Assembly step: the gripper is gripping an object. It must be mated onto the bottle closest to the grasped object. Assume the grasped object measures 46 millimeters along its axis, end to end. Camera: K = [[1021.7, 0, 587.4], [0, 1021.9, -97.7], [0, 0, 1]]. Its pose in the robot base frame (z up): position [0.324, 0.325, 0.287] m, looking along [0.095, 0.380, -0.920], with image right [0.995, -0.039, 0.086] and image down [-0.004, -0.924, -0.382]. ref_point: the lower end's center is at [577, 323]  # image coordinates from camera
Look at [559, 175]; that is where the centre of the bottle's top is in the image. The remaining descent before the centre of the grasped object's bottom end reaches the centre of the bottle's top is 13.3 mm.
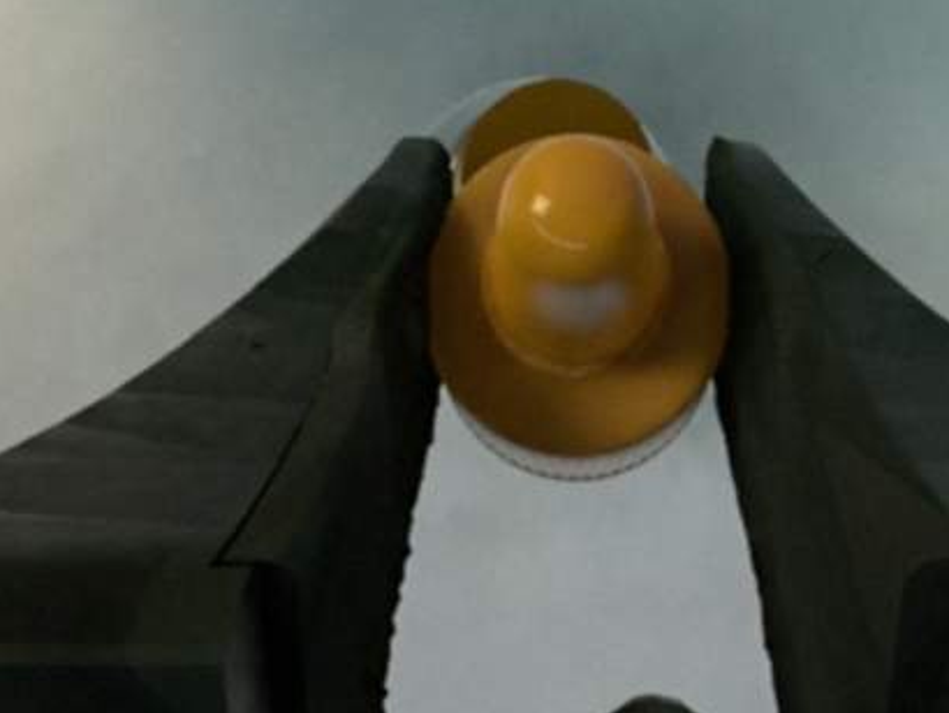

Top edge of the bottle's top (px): [560, 77]
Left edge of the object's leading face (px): [437, 325]
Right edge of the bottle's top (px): [656, 176]
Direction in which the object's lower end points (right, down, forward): [-0.01, 0.55, 0.83]
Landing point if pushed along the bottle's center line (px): [568, 323]
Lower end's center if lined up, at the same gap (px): [565, 159]
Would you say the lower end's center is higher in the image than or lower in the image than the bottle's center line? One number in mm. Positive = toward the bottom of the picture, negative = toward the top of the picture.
18
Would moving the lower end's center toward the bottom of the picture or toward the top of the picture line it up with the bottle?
Up
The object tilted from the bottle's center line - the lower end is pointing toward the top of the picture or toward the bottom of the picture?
Down
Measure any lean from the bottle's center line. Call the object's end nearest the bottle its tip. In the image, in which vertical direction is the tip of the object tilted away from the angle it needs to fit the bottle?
Down
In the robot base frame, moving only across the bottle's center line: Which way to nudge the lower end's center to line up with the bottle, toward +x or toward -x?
-x
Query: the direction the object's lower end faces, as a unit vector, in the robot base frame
[0.07, -0.19, -0.98]
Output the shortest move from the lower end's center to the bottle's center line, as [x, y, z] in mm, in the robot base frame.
[-0.7, 17.8, 0.0]
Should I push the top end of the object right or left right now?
Right
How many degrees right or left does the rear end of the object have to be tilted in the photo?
4° right.
